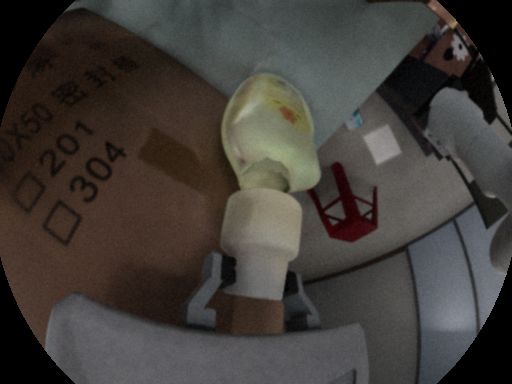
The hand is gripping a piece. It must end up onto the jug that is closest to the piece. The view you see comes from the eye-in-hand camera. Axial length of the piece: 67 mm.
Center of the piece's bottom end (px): (264, 208)
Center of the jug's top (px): (265, 187)
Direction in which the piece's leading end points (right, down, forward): [0.14, -0.83, 0.55]
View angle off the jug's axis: 49.0 degrees
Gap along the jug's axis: 37.7 mm
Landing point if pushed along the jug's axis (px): (267, 173)

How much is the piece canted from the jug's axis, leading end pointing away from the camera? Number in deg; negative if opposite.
-5.9

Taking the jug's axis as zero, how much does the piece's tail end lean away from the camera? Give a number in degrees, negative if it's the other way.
5.9

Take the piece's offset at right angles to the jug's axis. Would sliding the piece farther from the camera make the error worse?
No
